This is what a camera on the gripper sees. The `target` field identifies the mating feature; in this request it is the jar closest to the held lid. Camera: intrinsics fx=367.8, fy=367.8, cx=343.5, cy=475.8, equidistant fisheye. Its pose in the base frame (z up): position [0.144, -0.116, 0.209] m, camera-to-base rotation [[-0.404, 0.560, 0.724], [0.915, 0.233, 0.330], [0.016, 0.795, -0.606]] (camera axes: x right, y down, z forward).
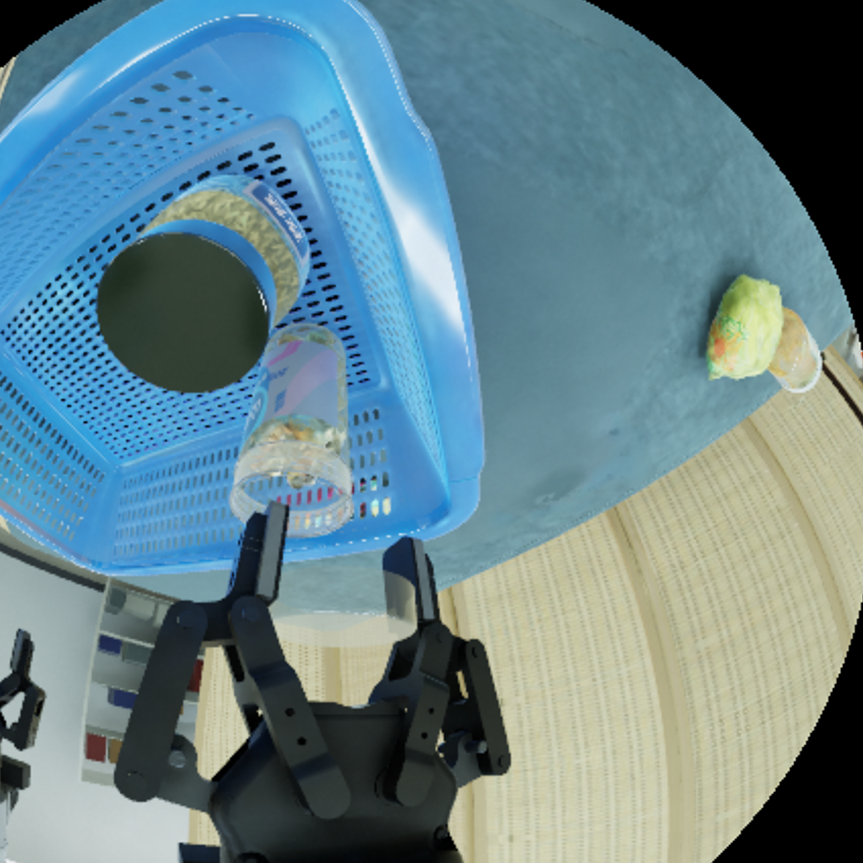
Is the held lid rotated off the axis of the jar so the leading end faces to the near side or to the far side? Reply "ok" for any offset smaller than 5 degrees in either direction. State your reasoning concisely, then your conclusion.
If it were straight, the held lid would be seen about 71° from end-on
It's seen about 71° from end-on
Its tail end leans 71 - 71 = 0°
Answer: ok
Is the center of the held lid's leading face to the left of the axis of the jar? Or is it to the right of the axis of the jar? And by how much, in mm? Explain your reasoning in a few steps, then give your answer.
Leading end at (340, 594), jar at (290, 509)
Gap along the axis ≈ 40.4 mm
Pushed straight on, it lands at (339, 503)
Its miss has a component of 48.3 px right
Scale that way ≈ 2.32 px/mm
Offset = 48.3 / 2.32 = 20.8 mm
Answer: Right, 20.8 mm
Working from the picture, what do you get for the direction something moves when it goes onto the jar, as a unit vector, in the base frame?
[0.00, 0.00, -1.00]
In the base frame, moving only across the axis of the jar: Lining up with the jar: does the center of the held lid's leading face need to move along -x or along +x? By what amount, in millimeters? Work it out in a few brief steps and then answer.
Move right ≈ -20.8 mm, along [-0.33, 0.95, 0.00]
Move to the far side ≈ 5.7 mm, along [0.95, 0.33, 0.00]
x: -20.8 × -0.33 + 5.7 × 0.95 = 12.3 mm
Answer: +x, 12.3 mm
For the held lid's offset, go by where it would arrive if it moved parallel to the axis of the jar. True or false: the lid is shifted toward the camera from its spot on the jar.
True
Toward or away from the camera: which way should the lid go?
Away from the camera
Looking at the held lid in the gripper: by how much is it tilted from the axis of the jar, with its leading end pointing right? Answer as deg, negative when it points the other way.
2
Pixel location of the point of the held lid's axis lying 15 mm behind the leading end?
(339, 633)
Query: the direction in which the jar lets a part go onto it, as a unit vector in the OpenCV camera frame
[-0.02, -0.80, 0.61]
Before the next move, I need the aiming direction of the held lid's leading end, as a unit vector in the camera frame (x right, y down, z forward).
[0.02, -0.79, 0.61]
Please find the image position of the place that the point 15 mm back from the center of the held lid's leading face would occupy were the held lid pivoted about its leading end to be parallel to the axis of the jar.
(340, 633)
